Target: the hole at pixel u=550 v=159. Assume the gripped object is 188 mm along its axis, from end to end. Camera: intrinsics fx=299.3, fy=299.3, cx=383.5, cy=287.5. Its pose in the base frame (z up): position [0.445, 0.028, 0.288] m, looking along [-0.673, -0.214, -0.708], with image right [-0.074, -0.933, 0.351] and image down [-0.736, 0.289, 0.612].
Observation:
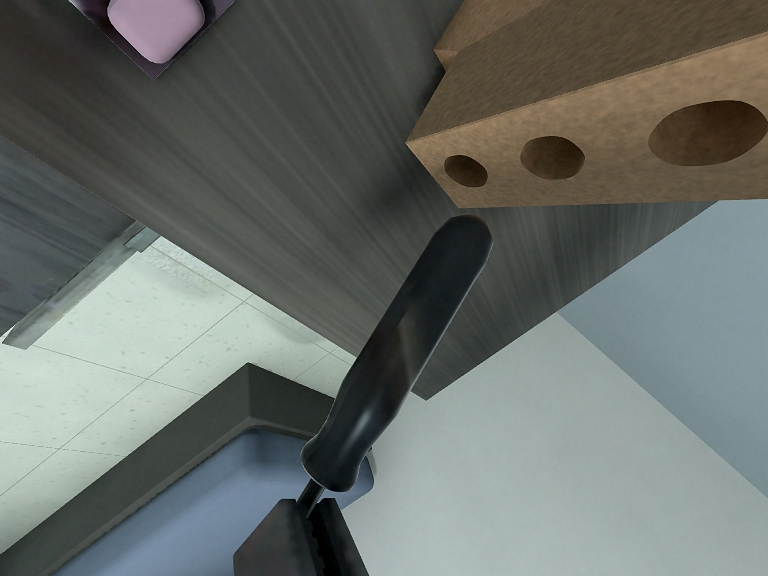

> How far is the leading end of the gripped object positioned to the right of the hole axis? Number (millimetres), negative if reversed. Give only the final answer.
-12

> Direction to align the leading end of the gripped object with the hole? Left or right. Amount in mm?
12 mm right

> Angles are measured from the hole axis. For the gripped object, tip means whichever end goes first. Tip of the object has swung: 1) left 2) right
2

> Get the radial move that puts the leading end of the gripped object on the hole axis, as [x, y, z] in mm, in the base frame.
[-5.1, -8.6, 7.8]

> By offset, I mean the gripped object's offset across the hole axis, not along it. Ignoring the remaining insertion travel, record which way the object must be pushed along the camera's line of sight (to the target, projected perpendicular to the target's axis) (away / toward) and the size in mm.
Away, 3 mm

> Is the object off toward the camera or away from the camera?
toward the camera

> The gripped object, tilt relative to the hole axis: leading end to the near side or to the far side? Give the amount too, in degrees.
1° to the near side

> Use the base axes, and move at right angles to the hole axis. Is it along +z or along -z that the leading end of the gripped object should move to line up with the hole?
+z

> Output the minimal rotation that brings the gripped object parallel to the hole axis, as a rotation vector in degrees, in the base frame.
[4, 2, 1]

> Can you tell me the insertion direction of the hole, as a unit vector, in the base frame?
[0.50, -0.72, -0.47]
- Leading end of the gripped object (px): (476, 220)
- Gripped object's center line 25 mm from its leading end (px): (437, 285)
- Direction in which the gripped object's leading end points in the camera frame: [0.53, -0.84, 0.11]
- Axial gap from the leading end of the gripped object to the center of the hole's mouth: 32 mm
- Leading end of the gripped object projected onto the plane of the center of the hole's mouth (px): (517, 141)
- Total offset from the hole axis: 13 mm
